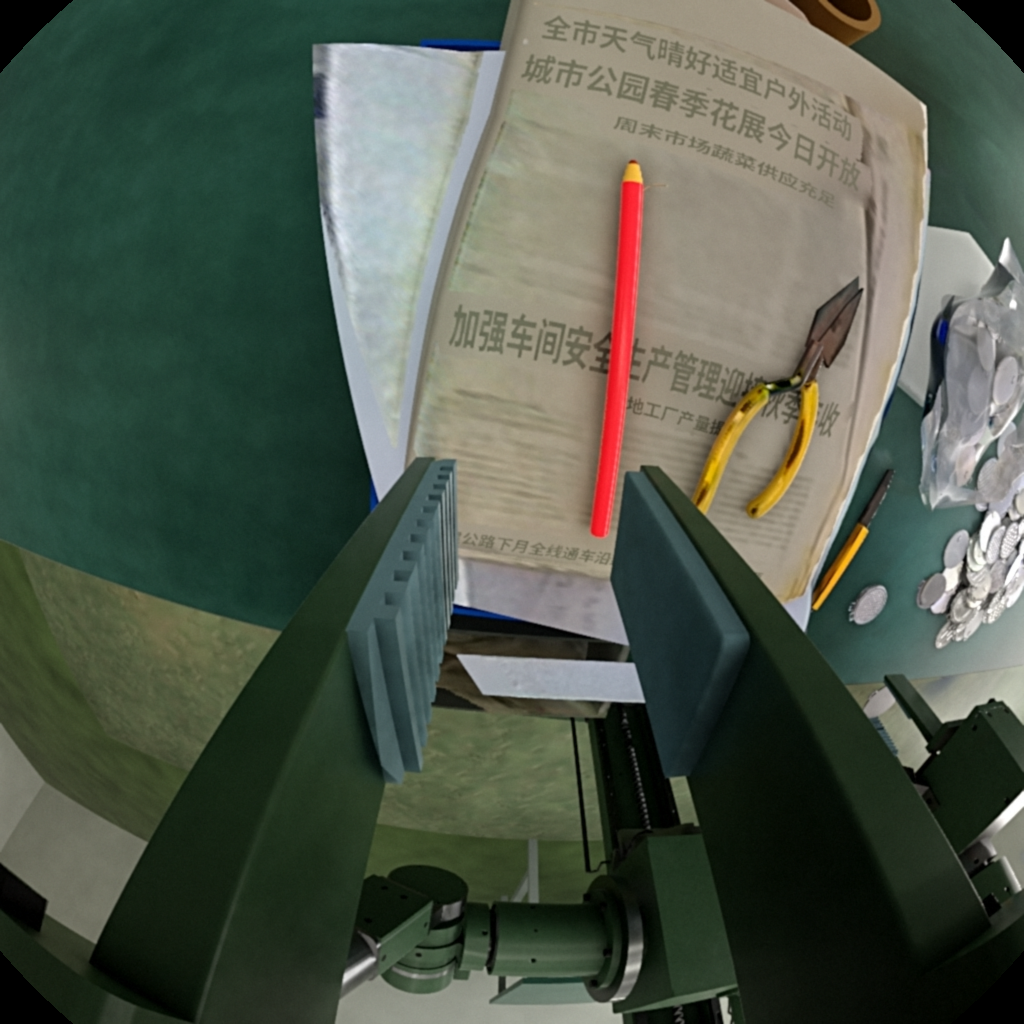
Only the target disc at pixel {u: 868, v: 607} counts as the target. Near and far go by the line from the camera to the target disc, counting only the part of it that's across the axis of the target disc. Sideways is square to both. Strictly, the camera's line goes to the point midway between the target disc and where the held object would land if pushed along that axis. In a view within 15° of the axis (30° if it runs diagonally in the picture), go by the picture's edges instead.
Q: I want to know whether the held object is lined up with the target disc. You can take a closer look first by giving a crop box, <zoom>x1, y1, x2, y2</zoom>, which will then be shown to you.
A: <zoom>730, 590, 940, 800</zoom>
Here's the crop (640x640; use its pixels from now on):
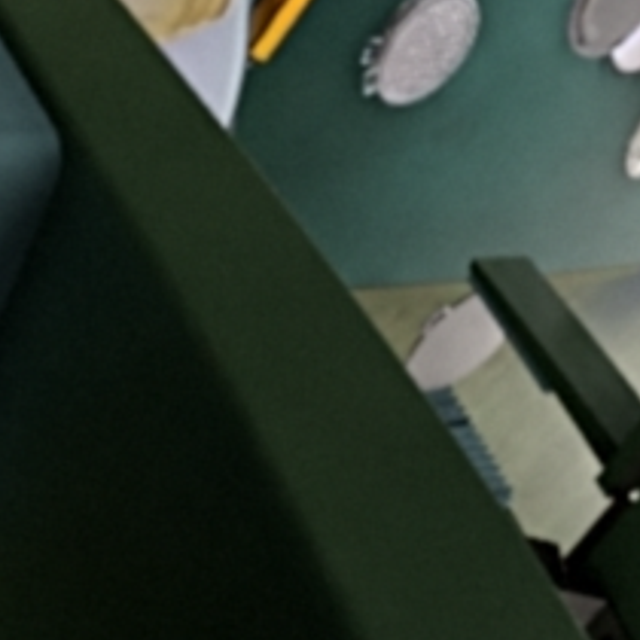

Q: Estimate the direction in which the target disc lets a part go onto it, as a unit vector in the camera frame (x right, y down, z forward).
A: [0.01, -0.41, 0.91]

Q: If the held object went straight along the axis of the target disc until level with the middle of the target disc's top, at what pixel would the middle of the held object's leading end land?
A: (331, 163)

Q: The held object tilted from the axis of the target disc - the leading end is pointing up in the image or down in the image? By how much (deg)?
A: Up, 1°

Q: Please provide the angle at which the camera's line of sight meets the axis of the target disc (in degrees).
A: 55°

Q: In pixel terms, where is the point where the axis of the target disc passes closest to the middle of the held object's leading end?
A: (567, 213)

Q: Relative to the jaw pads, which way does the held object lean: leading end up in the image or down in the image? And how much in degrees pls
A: Can't tell exactly from this view: somewhere between 38° up and 41° down. I'd look again from closer, or from another side.

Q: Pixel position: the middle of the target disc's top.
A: (422, 52)

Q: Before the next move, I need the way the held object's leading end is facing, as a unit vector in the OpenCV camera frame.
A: [0.02, -0.42, 0.91]

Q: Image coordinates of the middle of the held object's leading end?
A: (459, 334)

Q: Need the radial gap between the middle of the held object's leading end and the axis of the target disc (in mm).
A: 44.9 mm
